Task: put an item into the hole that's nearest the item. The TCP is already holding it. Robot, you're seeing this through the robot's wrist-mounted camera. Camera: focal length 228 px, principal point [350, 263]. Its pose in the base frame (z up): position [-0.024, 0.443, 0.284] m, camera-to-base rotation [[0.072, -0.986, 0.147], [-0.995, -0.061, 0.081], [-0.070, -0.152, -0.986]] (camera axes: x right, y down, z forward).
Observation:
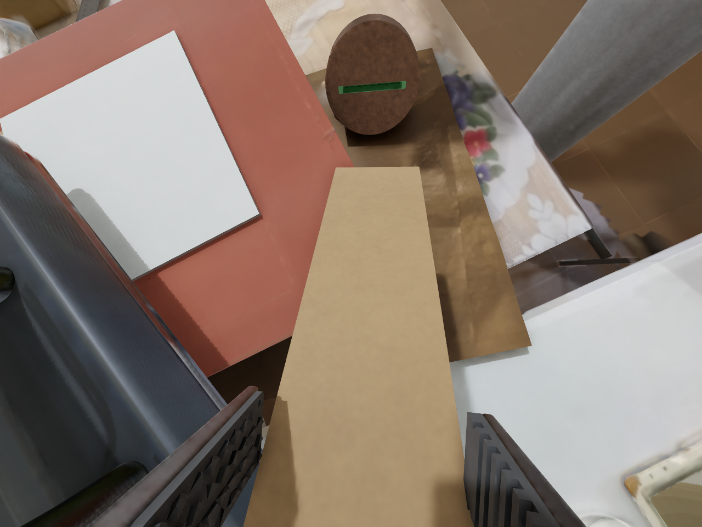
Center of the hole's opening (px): [371, 87]
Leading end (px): [376, 168]
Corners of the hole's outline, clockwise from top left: [342, 86], [402, 81], [401, 88], [342, 93]
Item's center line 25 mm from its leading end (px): [375, 188]
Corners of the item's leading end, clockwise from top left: [335, 167], [419, 166], [418, 170], [336, 171]
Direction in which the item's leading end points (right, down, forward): [0.10, -0.79, 0.60]

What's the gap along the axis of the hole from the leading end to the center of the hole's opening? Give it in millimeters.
Unclear from this far: probably 123 to 156 mm. A closer look would help.
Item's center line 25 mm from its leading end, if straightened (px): [377, 190]
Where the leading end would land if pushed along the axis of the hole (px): [372, 87]

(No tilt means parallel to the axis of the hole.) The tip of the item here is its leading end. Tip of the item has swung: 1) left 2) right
2

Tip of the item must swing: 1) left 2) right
1

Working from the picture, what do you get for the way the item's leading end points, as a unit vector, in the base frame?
[0.88, 0.00, -0.48]

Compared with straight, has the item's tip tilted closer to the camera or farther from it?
Farther from the camera.

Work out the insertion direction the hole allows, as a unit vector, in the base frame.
[0.91, 0.07, -0.41]
